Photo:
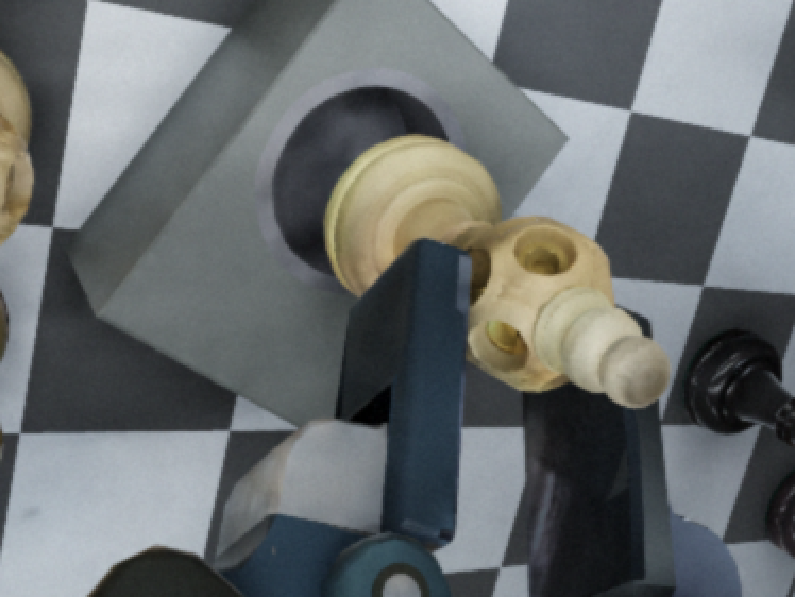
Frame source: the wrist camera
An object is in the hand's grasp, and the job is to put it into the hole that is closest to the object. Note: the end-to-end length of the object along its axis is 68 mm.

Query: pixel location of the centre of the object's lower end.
(403, 219)
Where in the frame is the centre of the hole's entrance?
(366, 184)
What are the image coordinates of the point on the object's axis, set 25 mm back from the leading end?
(472, 264)
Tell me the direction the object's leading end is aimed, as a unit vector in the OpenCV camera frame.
[-0.42, -0.27, 0.87]
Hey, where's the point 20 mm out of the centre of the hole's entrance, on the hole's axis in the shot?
(423, 220)
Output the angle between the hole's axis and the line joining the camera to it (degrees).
29
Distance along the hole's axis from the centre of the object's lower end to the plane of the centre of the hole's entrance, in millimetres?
2.4 mm
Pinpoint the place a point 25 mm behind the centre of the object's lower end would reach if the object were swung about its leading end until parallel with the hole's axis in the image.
(480, 270)
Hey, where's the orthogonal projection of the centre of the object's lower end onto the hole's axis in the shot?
(373, 188)
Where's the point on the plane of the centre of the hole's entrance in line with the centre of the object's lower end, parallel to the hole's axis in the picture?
(397, 215)
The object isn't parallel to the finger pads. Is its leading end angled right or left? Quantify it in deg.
8° left
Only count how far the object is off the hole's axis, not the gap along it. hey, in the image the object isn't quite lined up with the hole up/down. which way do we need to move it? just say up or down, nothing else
up
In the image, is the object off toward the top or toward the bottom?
Bottom
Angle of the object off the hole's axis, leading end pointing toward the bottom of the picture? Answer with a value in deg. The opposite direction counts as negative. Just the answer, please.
3
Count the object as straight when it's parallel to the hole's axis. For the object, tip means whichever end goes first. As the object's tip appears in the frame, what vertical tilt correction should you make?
Tip tilted up
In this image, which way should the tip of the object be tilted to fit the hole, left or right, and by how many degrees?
Left, 3 degrees
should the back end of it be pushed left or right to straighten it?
right
